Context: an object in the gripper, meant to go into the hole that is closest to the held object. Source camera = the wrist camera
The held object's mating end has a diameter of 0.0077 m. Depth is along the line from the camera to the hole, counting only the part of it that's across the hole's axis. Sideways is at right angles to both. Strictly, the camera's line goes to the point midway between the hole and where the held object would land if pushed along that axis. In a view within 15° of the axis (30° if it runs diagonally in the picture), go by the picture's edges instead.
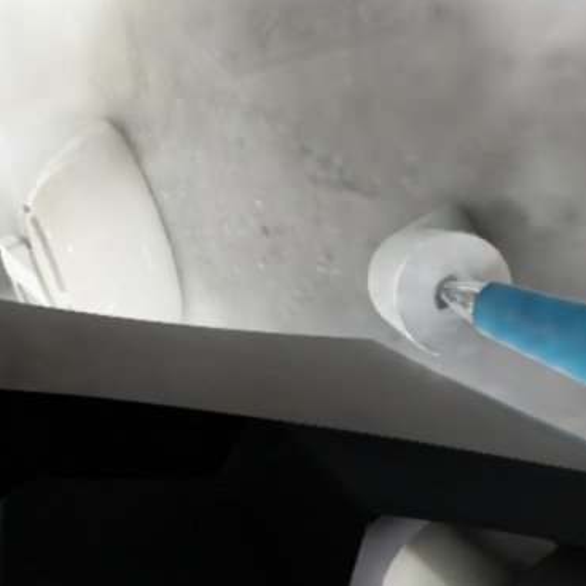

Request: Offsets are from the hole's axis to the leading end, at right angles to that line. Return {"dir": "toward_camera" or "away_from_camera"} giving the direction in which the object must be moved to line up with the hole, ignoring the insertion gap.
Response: {"dir": "away_from_camera"}
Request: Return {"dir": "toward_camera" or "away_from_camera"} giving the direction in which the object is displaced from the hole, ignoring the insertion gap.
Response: {"dir": "toward_camera"}
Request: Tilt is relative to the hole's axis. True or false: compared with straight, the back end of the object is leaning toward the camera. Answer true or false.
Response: false
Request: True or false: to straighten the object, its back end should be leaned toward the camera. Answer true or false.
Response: true
